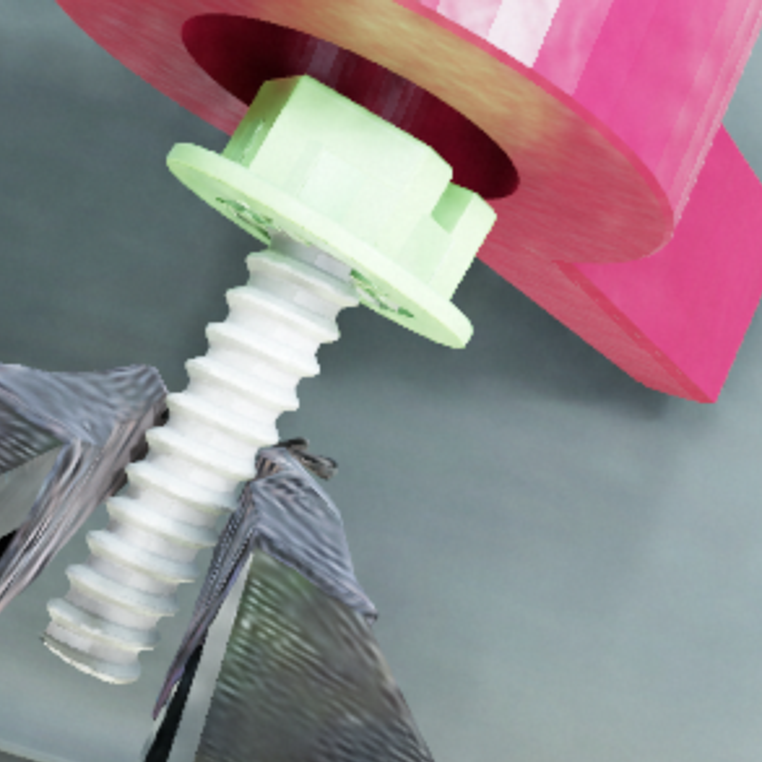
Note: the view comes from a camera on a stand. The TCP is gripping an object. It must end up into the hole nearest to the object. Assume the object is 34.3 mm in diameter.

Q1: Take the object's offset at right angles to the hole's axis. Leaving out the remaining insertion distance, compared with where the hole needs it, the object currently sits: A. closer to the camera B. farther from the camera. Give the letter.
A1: A
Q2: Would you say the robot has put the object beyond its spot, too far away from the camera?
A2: No
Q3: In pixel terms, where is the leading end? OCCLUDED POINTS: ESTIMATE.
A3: (381, 145)
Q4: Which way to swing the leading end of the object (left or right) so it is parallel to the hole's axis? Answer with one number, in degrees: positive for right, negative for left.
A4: -8
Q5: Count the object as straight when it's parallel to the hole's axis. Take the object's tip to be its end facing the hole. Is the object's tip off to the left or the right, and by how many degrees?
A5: The right, 8°
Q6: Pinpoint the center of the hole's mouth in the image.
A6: (351, 114)
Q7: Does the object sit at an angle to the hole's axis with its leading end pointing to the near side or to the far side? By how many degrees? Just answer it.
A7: 4° to the near side
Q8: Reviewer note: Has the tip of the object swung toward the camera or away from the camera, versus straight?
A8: The tip has swung 4° toward the camera.
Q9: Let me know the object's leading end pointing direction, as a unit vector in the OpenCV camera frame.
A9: [0.52, -0.85, -0.09]
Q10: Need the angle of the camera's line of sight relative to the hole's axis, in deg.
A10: 75
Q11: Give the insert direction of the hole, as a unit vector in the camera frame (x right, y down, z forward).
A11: [0.39, -0.92, -0.04]
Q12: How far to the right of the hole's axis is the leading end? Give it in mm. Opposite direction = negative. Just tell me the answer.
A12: 4
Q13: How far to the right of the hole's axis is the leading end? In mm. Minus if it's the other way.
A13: 4
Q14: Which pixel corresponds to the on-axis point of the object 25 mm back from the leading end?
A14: (253, 365)
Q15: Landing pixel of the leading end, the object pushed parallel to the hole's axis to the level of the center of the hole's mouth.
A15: (394, 115)
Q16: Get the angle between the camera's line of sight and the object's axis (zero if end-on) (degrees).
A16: 80
